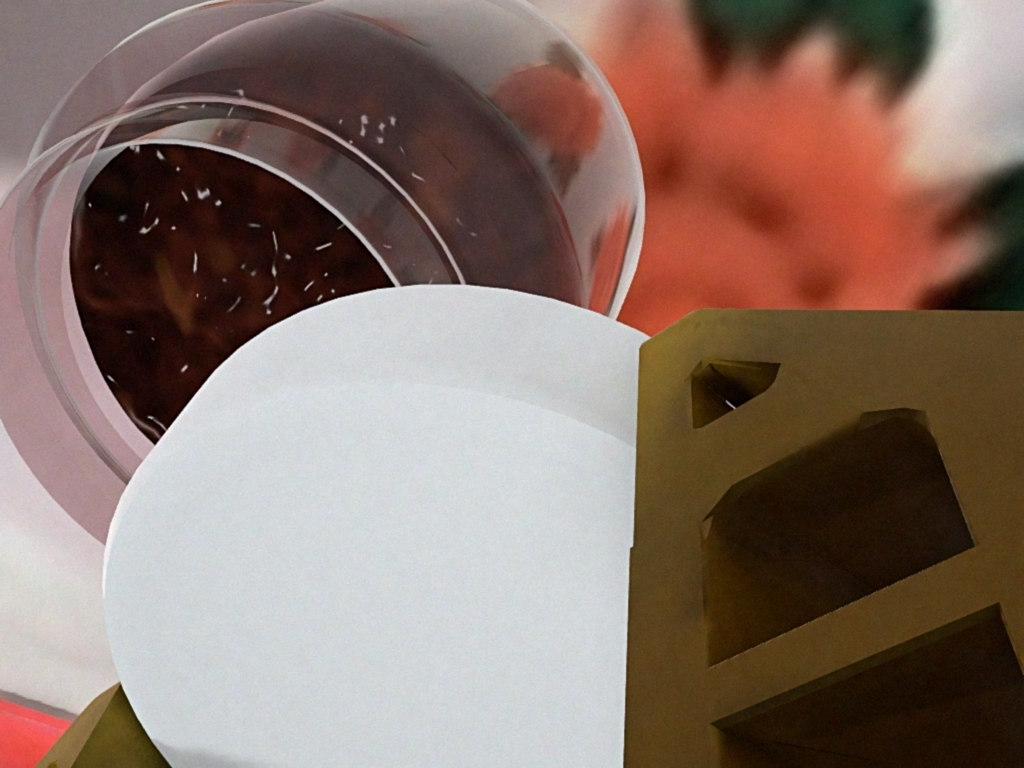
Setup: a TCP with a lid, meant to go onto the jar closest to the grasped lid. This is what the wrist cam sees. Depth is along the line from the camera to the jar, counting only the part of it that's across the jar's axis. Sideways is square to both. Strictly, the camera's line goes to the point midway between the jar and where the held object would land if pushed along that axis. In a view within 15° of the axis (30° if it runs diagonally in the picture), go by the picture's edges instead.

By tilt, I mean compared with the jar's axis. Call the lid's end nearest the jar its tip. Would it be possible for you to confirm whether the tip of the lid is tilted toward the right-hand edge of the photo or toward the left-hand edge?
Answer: It is tilted toward the left-hand edge.
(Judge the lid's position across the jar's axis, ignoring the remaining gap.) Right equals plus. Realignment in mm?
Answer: -31.0 mm
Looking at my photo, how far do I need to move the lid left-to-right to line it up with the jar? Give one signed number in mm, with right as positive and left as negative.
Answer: -31.0 mm
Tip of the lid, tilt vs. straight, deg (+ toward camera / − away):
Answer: 2°
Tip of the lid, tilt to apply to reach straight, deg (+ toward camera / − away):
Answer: -2°
